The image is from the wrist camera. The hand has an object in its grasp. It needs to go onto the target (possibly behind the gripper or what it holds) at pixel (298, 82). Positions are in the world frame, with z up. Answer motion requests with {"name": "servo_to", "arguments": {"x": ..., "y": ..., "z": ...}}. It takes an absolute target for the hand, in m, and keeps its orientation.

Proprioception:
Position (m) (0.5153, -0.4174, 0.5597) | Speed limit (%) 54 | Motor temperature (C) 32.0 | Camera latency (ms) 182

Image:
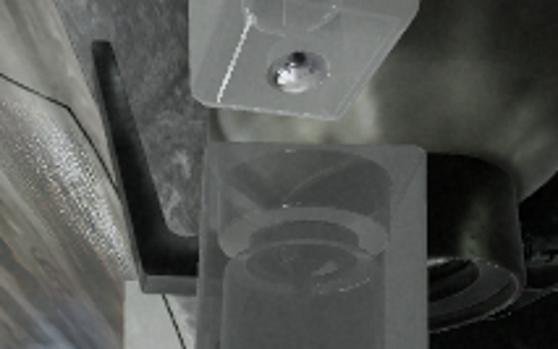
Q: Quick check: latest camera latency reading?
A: 182 ms

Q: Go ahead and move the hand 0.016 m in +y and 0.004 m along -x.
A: {"name": "servo_to", "arguments": {"x": 0.5113, "y": -0.4014, "z": 0.5597}}

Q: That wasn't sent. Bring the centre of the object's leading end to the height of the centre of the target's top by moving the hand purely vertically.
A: {"name": "servo_to", "arguments": {"x": 0.5153, "y": -0.4174, "z": 0.5258}}
